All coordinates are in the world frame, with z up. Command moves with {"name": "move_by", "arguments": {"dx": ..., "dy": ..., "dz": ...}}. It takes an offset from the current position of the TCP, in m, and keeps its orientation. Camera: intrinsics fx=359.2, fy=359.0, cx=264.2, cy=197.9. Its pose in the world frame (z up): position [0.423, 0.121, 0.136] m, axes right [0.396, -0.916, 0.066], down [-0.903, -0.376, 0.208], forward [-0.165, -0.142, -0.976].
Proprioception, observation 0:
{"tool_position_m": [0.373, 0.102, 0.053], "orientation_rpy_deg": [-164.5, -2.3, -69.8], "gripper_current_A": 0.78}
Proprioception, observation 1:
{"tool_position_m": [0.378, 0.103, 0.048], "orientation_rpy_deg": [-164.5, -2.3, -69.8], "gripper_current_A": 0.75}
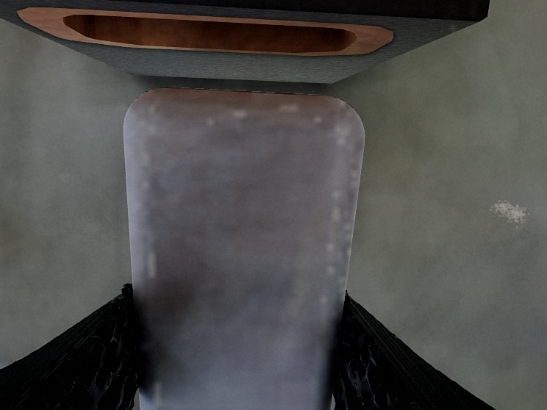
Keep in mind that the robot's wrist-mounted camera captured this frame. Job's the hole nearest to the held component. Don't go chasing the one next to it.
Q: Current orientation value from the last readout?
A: [-164.5, -2.3, -69.8]
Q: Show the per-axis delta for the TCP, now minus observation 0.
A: [0.005, 0.001, -0.005]
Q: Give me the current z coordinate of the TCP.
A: 0.048 m
